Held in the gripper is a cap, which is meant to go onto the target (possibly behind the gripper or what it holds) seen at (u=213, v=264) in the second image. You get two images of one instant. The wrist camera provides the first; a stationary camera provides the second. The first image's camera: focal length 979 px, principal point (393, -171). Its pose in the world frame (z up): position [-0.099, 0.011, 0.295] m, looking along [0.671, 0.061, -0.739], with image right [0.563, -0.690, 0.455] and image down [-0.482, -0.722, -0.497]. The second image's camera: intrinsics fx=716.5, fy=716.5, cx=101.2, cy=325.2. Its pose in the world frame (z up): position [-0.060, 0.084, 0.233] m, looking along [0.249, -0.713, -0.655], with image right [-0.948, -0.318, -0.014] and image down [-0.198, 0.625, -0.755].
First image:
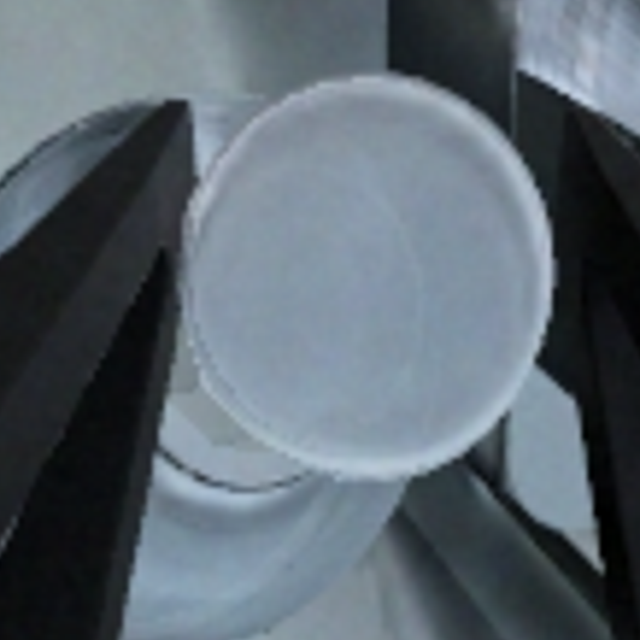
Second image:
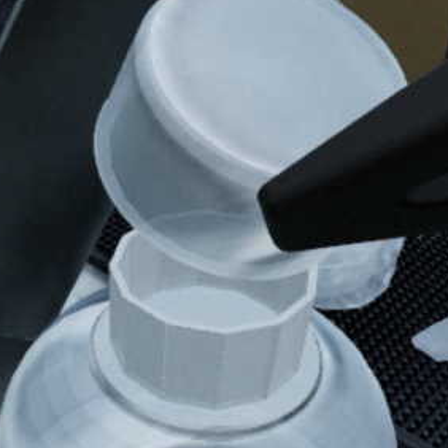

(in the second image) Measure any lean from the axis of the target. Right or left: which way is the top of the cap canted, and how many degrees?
Right, 16 degrees
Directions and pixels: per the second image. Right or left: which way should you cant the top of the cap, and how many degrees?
Left, 16 degrees
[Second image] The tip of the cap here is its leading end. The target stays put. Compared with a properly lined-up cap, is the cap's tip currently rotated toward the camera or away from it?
The tip is rotated 20° away from the camera.
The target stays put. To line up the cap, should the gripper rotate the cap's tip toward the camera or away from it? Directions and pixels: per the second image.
Rotate the tip 20° toward the camera.
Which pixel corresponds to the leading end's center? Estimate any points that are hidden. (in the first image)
(372, 272)
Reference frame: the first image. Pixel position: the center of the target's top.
(311, 295)
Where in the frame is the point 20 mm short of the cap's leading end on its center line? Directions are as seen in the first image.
(376, 251)
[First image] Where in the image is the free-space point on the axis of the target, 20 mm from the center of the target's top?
(375, 271)
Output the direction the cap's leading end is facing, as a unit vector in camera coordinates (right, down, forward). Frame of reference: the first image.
[-0.04, 0.50, 0.86]
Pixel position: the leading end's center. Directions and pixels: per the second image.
(226, 162)
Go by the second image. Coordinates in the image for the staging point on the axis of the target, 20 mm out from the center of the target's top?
(224, 161)
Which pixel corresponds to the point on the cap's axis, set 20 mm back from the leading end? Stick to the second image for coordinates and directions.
(279, 64)
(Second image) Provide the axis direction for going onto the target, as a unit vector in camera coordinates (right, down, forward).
[0.01, 0.76, 0.66]
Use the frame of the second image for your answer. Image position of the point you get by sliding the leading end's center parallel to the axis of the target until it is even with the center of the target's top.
(215, 265)
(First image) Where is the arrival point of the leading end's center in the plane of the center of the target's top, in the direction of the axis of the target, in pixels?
(308, 296)
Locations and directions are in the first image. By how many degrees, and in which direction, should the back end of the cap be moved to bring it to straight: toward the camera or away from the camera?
24°, away from the camera
